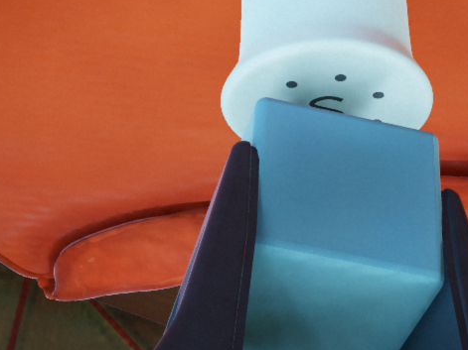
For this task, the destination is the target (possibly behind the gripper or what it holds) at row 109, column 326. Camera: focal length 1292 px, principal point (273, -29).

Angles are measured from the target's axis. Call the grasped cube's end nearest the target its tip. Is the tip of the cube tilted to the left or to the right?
The tip is tilted to the right.
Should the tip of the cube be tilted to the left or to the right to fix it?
The tip should be tilted to the left.
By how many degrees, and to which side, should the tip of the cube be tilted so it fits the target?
2° to the left
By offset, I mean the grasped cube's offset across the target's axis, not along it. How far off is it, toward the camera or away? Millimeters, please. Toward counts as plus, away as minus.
+2 mm
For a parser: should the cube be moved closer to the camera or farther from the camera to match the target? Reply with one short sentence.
It should be moved farther from the camera.
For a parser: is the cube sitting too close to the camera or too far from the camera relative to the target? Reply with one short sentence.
It is too close to the camera.
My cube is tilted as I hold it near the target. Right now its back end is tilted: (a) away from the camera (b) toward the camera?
b
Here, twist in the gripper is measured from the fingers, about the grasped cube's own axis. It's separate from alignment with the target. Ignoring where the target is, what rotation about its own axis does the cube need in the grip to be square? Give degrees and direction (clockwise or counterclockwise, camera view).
2° clockwise
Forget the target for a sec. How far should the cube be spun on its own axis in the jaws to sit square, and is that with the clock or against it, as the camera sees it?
2 degrees with the clock
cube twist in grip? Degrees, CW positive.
-2°
